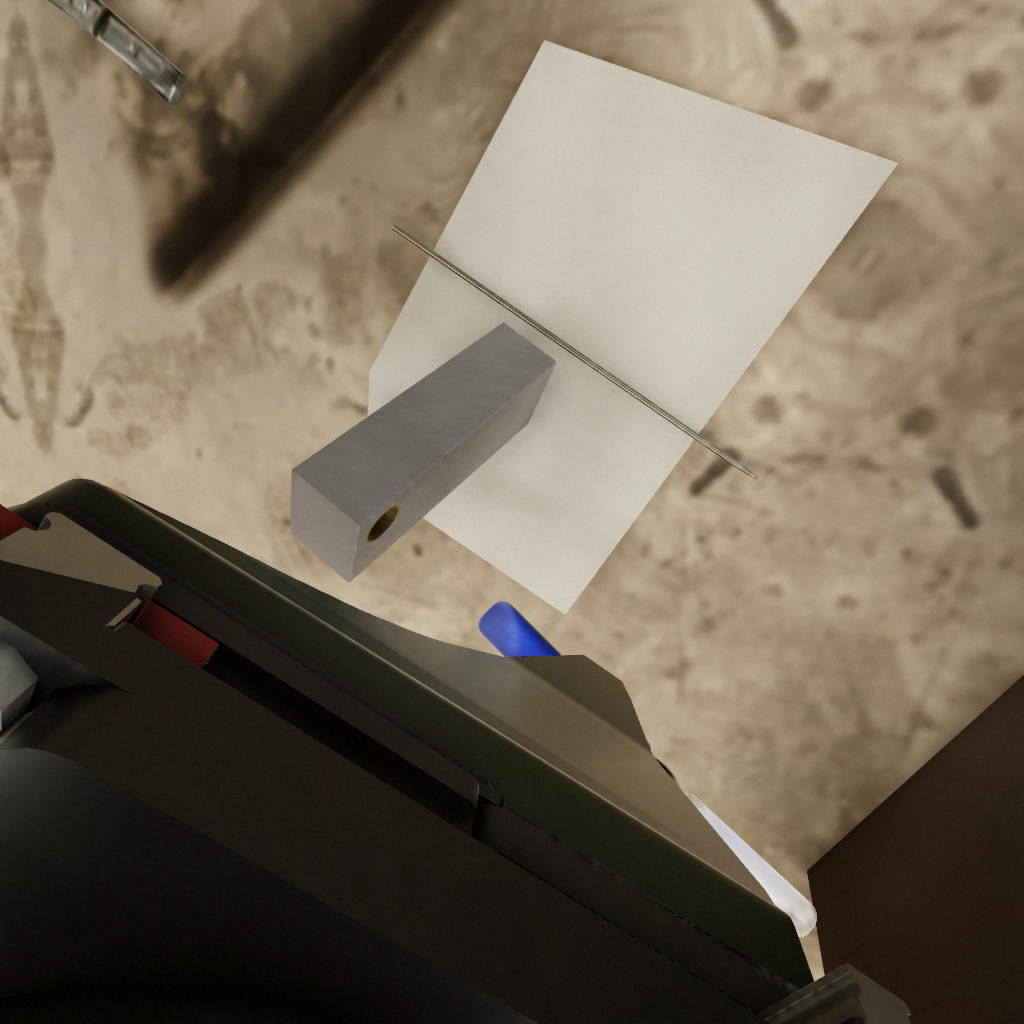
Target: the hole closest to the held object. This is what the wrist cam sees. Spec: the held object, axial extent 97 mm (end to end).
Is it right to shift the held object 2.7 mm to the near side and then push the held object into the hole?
Not yet. That move goes the wrong way. Swing the held object's rear end 4 degrees toward the top of the picture, pivoting on its leading end. Move the held object 2.7 mm to the far side. Then push it straight in.
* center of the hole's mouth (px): (383,524)
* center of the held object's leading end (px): (487,610)
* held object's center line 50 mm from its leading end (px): (644,761)
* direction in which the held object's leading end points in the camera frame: [-0.73, -0.67, 0.16]
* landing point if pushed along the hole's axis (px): (380,522)
